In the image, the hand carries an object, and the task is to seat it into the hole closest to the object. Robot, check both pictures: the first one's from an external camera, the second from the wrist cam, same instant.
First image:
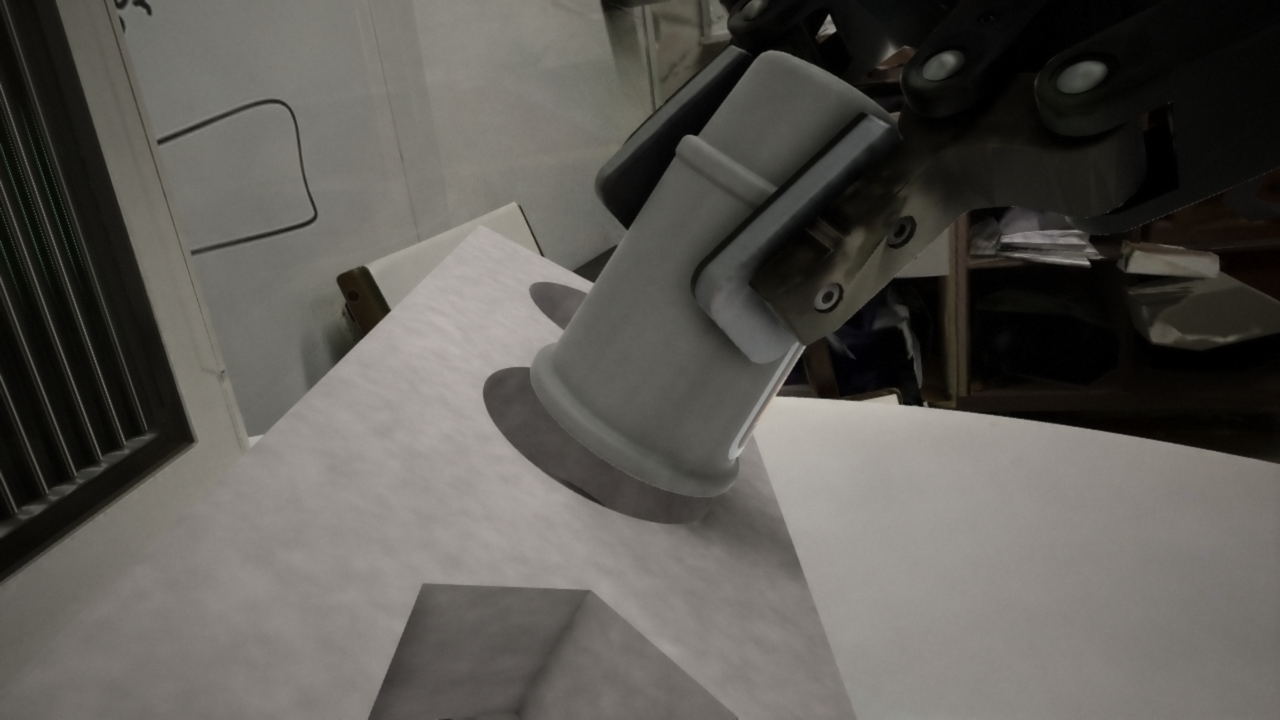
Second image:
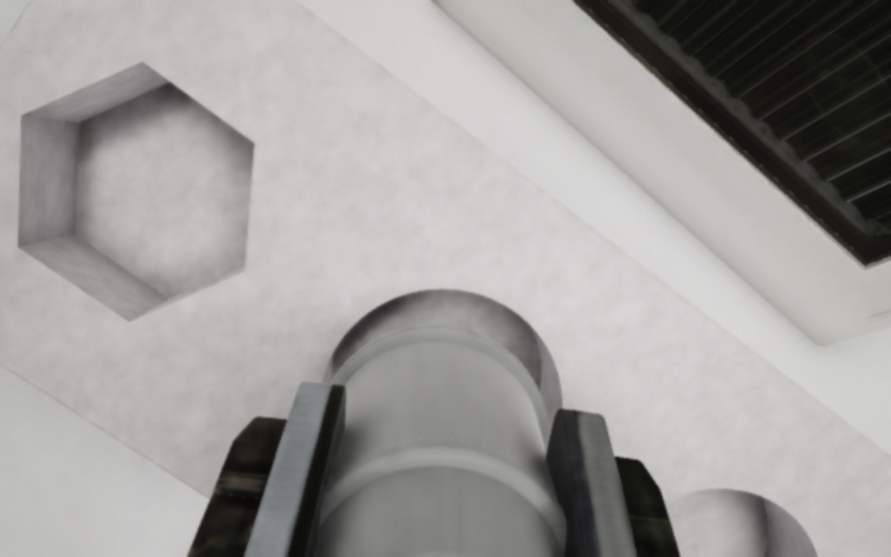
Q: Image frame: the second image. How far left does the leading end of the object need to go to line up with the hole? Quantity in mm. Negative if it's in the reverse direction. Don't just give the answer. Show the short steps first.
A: Leading end at [432, 434], hole at [441, 408]
Gap along the axis ≈ 5.4 mm
Pushed straight in, it lands at [431, 424]
Its miss has a component of 11.2 px left
Scale that way ≈ 4.92 px/mm
Offset = 11.2 / 4.92 = 2.3 mm
=> -2.3
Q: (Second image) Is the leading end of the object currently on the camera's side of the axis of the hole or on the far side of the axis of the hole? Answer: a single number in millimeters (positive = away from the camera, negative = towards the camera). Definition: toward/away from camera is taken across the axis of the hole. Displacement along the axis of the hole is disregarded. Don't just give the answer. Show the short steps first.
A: The second image: leading end at [432, 434], hole at [441, 408]
The first image: leading end at [631, 423], hole at [601, 438]
Let g be the gap along the axis, d the offset away from the second image's camera, and s the offset to the right in the second image
s ≈ -2.3 mm
In the second image it looks 4.6 mm out along the axis: 0.33 g + 0.94 d + 0.02 s = 4.6
In the first image it looks 5.4 mm out along the axis: 0.92 g + 0.32 d + 0.24 s = 5.4
Solving: g = 5.4 mm, d = 3.0 mm
=> 3.0
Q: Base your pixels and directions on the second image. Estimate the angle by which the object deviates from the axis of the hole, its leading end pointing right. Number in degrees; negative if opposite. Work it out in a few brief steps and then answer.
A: Leading end at [432, 434]
30 mm back along its center line: [435, 505]
If it were straight, that would be at [438, 505]
The difference has a component of 2.8 px left
At about 6.44 px/mm, that's 2.8 / 6.44 = 0.4 mm
Its back end leans asin(0.4 / 30) = 1° that way, so its leading end points right
=> 1
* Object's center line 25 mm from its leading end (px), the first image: [697, 315]
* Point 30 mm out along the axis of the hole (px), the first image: [677, 307]
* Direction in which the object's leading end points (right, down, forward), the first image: [-0.48, 0.82, 0.30]
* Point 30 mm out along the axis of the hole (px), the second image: [449, 471]
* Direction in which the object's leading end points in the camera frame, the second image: [-0.03, -0.16, 0.99]
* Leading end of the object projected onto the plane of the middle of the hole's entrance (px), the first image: [618, 445]
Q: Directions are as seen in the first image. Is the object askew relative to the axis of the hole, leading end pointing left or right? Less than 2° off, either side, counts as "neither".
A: neither
